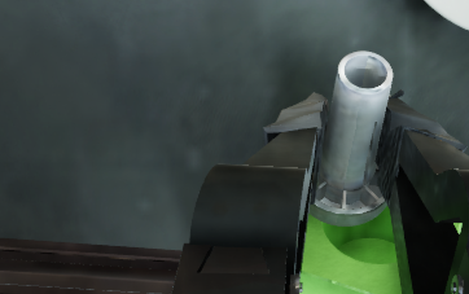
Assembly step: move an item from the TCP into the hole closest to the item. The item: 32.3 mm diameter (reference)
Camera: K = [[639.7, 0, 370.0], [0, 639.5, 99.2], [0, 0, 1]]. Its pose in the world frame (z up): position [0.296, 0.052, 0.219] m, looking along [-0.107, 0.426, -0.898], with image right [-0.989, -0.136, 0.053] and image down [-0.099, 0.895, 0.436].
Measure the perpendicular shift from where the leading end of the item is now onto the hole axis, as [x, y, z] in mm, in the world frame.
[-10.9, 1.8, 10.6]

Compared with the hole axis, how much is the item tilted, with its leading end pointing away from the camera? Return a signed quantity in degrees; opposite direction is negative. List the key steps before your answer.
If it were straight, the item would be seen about 42° from end-on
It's seen about 30° from end-on
Its tail end leans 42 - 30 = 12° nearer to the camera, so its leading end points further from the camera
Final answer: 12

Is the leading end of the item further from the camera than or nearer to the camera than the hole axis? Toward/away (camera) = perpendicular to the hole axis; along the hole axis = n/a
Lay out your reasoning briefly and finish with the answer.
Leading end at (342, 182), hole at (377, 216)
Gap along the axis ≈ 3.4 mm
Pushed straight in, it lands at (342, 189)
Its miss has a component of 24.7 px further from the camera
Scale that way ≈ 2.45 px/mm
Offset = 24.7 / 2.45 = 10.1 mm
Final answer: Further

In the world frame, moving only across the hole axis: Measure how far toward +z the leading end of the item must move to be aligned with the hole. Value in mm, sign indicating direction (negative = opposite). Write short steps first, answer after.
Move to the right ≈ 11.5 mm, along [-0.99, -0.07, 0.08]
Move further from the camera ≈ -10.1 mm, along [-0.05, -0.26, -0.96]
z: 11.5 × 0.08 + -10.1 × -0.96 = 10.6 mm
Final answer: 10.6

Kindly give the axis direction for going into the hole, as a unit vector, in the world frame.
[-0.09, 0.96, -0.25]

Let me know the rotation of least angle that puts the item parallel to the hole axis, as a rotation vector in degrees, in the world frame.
[12, 2, 4]

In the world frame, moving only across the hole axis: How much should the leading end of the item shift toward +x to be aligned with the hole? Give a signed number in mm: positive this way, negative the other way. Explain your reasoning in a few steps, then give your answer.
Move to the right ≈ 11.5 mm, along [-0.99, -0.07, 0.08]
Move further from the camera ≈ -10.1 mm, along [-0.05, -0.26, -0.96]
x: 11.5 × -0.99 + -10.1 × -0.05 = -10.9 mm
Final answer: -10.9

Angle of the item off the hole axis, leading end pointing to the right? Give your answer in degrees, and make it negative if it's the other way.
-5

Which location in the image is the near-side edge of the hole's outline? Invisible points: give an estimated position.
(375, 263)

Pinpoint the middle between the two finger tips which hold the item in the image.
(349, 109)

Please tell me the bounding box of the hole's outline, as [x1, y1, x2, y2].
[321, 175, 433, 263]

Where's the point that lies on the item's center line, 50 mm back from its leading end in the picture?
(362, 85)

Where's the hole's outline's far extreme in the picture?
(378, 175)

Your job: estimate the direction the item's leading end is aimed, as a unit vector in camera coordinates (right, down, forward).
[-0.14, 0.60, 0.79]

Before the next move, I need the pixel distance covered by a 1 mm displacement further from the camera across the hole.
2.5

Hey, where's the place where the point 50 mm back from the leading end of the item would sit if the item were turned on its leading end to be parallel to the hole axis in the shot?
(347, 55)

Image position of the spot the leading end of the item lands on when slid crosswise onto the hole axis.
(378, 209)

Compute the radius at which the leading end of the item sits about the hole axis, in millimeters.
15.3 mm
